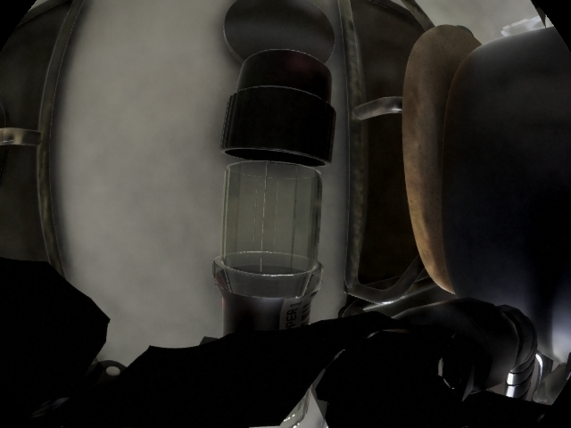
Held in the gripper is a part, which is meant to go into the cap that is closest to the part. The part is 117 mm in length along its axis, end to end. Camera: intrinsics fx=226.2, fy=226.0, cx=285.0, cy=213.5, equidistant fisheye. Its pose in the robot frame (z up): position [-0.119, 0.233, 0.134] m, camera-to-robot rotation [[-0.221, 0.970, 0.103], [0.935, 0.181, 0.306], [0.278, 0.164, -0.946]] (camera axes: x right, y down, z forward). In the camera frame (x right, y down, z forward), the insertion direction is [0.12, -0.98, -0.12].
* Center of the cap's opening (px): (275, 158)
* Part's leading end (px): (273, 171)
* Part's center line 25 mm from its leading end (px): (269, 236)
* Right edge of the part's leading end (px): (320, 174)
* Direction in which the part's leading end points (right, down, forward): [0.06, -1.00, -0.01]
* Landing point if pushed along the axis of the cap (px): (275, 158)
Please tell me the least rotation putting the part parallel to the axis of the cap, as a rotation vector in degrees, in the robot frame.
[-1, 7, -2]
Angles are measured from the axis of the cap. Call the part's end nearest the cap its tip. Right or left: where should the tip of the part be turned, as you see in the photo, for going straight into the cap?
right
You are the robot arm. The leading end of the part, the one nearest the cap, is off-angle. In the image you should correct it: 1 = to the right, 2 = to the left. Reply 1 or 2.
1
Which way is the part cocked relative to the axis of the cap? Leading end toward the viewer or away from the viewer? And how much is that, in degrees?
Away, 7°
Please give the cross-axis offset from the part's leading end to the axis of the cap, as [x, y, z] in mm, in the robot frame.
[0.0, 0.0, -0.4]
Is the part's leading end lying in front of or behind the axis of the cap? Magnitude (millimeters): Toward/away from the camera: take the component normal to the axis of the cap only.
Can't tell exactly from this view: probably between 7 mm in front and 7 mm behind. A closer look or another angle would help.
